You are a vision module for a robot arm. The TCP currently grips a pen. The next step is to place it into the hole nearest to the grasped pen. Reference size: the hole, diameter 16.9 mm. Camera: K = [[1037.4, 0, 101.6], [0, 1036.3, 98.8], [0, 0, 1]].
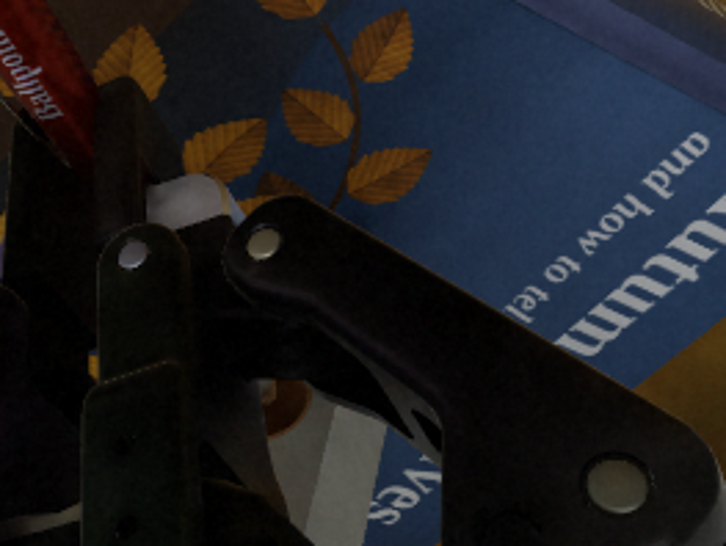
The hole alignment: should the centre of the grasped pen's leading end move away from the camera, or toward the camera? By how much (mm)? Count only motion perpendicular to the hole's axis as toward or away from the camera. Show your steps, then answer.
Leading end at (268, 396), hole at (270, 401)
Gap along the axis ≈ 3.5 mm
Pushed straight in, it lands at (274, 406)
Its miss has a component of 6.5 px toward the camera
Scale that way ≈ 3.63 px/mm
Offset = 6.5 / 3.63 = 1.8 mm
So: away, 1.8 mm

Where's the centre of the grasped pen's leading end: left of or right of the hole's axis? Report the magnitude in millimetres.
right, 0.3 mm

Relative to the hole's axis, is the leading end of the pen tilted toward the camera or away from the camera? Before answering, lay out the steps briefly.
Leading end at (268, 396)
50 mm back along its center line: (166, 248)
If it were straight, that would be at (160, 235)
The difference has a component of 13.2 px toward the camera
At about 3.26 px/mm, that's 13.2 / 3.26 = 4.0 mm
Its tail end leans asin(4.0 / 50) = 5° that way, so its leading end points away from the camera
So: away

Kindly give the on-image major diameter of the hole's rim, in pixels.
79 px

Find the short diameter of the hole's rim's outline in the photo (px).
60 px

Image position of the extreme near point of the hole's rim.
(287, 428)

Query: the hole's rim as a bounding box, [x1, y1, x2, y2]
[233, 368, 307, 436]

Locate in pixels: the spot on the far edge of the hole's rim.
(253, 377)

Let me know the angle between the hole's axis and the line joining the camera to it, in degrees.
43°
